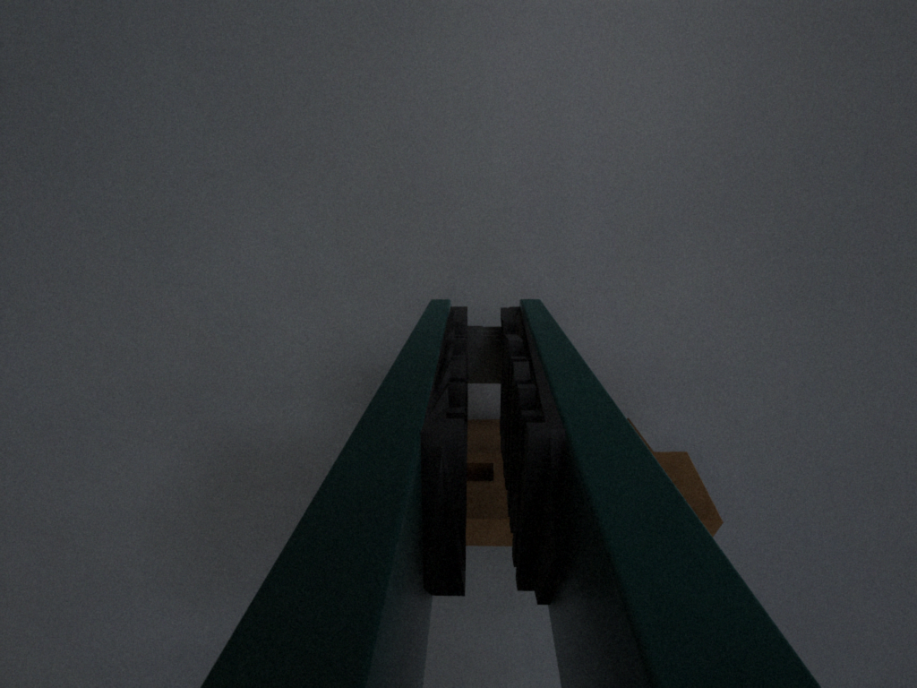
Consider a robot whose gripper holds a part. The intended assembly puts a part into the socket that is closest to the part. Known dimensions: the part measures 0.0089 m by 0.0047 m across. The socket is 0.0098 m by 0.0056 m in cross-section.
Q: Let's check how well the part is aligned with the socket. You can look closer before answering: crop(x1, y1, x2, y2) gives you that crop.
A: crop(350, 290, 620, 560)
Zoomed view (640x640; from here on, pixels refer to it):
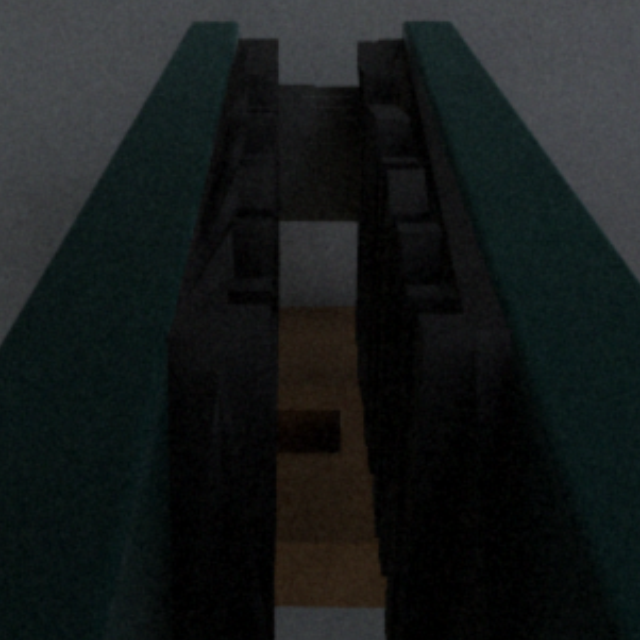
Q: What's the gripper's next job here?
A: Tilt the part's rear end 13.3° to the near side, pivoting on its leading end. Move the part 2 mm left and 2 mm to the near side. Then push it straight in.
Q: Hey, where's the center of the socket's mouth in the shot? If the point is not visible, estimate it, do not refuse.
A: [298, 430]
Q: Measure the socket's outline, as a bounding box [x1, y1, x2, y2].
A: [254, 409, 342, 452]
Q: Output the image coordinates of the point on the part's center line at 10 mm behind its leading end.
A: [314, 112]
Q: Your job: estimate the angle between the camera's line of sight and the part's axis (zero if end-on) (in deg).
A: 60.3°
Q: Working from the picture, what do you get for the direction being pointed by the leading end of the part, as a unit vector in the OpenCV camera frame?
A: [0.02, 0.91, 0.42]
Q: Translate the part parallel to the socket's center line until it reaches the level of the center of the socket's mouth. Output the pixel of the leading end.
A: [318, 414]
